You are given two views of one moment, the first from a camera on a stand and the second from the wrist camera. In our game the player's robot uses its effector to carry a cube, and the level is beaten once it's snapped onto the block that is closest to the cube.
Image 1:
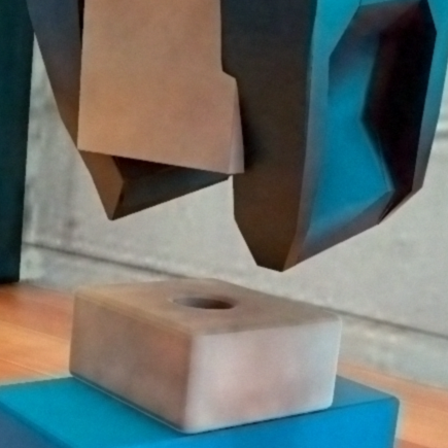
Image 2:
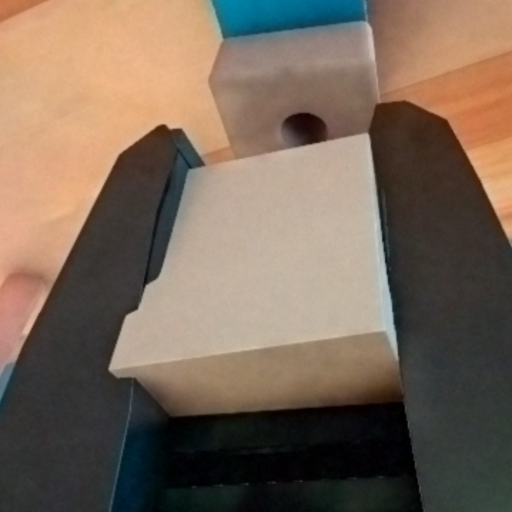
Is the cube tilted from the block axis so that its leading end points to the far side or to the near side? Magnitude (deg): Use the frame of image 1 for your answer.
far side, 1°
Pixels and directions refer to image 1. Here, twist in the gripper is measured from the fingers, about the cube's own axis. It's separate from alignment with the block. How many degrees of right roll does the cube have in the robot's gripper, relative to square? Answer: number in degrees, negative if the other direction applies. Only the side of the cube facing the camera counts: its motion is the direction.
6
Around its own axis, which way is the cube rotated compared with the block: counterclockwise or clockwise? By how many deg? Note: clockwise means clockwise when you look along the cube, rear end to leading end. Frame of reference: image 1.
counterclockwise, 7°
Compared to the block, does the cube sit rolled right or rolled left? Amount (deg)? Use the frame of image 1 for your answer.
right, 7°
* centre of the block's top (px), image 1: (205,300)
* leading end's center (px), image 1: (218,159)
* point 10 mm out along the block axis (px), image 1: (212,233)
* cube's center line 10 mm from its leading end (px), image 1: (224,88)
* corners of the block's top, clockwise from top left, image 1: (67,284), (213,275), (350,316), (195,333)
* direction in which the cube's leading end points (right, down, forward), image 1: [-0.06, 0.97, 0.23]
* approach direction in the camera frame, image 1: [-0.07, 0.98, 0.20]
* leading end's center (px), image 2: (296,216)
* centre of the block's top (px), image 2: (303,131)
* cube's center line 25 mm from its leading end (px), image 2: (287,376)
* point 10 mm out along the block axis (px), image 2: (300,168)
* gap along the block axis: 20.9 mm
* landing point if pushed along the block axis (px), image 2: (303,132)
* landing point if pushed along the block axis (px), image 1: (204,300)
